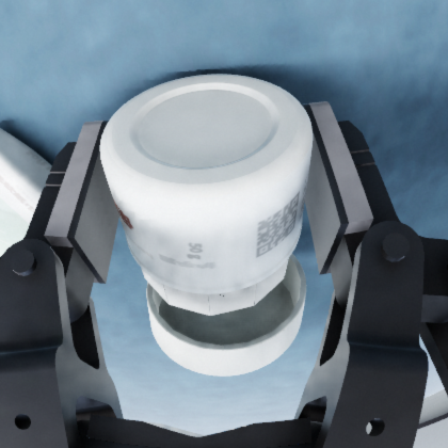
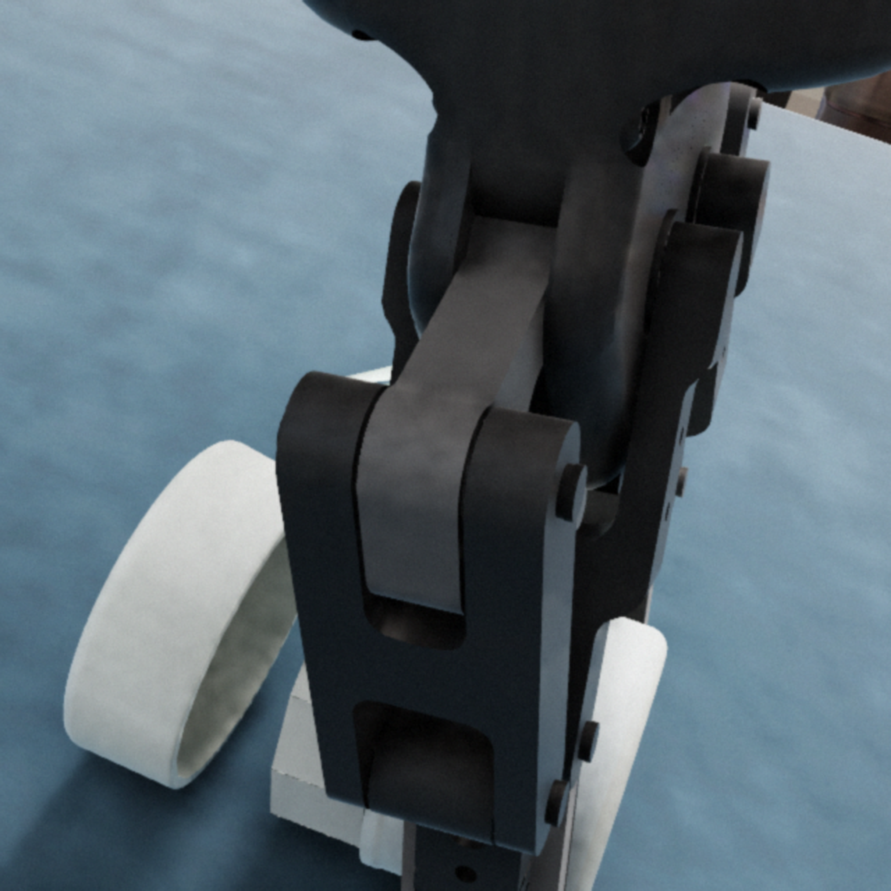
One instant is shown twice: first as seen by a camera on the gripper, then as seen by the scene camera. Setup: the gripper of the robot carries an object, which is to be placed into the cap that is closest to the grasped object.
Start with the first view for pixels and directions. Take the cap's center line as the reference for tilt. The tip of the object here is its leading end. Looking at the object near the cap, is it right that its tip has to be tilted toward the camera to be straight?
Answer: Yes

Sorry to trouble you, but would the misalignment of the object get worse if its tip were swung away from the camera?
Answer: Yes

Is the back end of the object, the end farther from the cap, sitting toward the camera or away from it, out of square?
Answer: Toward the camera

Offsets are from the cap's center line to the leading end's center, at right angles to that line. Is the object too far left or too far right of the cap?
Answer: left

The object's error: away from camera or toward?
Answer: Away from the camera.

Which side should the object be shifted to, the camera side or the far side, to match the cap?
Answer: The camera side, 4 mm.

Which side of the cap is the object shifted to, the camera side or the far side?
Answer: The far side, 4 mm.
